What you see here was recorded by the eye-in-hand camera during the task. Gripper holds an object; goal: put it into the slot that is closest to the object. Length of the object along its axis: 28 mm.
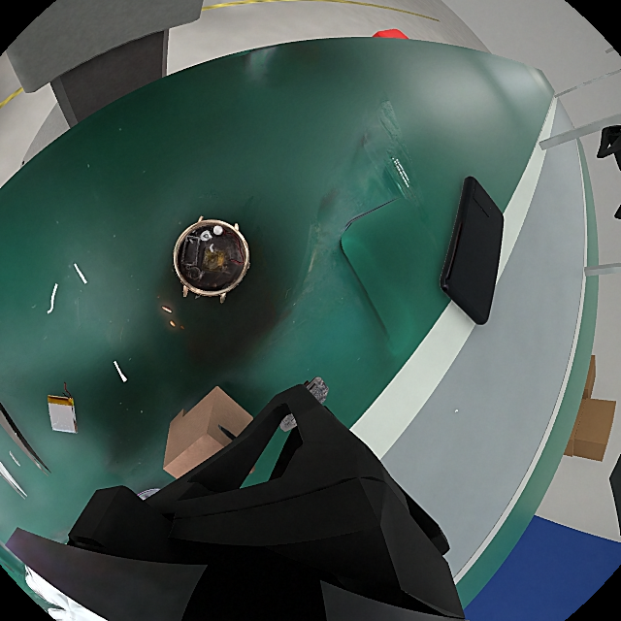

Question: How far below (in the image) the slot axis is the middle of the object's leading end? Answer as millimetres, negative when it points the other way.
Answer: +9.7
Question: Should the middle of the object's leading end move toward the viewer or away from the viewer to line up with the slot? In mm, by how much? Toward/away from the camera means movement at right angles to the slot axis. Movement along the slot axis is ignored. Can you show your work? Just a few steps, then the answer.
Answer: Leading end at x=281, y=429, slot at x=233, y=438
Gap along the axis ≈ 15.8 mm
Pushed straight in, it lands at x=255, y=449
Its miss has a component of 9.5 px away from the viewer
Scale that way ≈ 0.98 px/mm
Offset = 9.5 / 0.98 = 9.7 mm
=> Toward, 9.7 mm
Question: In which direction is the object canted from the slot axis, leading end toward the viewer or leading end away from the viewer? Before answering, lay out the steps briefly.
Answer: If it were straight, the object would be seen about 72° from end-on
It's seen about 82° from end-on
Its rear end leans 82 - 72 = 10° away from the viewer, so its leading end points toward the viewer
=> Toward
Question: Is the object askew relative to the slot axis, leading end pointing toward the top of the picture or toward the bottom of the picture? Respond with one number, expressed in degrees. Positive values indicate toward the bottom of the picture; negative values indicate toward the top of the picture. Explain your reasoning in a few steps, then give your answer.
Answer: Leading end at x=281, y=429
20 mm back along its center line: x=312, y=395
If it were straight, that would be at x=315, y=400
The difference has a component of 5.4 px toward the top of the picture
At about 2.31 px/mm, that's 5.4 / 2.31 = 2.3 mm
Its rear end leans asin(2.3 / 20) = 7° that way, so its leading end points toward the bottom of the picture
=> +7
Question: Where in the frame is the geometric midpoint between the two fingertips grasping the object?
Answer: x=301, y=402
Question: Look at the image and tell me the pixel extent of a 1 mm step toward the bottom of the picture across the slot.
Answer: 2.4
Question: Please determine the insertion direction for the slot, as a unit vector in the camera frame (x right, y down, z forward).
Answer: [-0.74, 0.67, -0.04]
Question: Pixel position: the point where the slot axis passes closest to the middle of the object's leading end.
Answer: x=260, y=416
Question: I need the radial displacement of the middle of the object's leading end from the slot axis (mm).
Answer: 13.7 mm
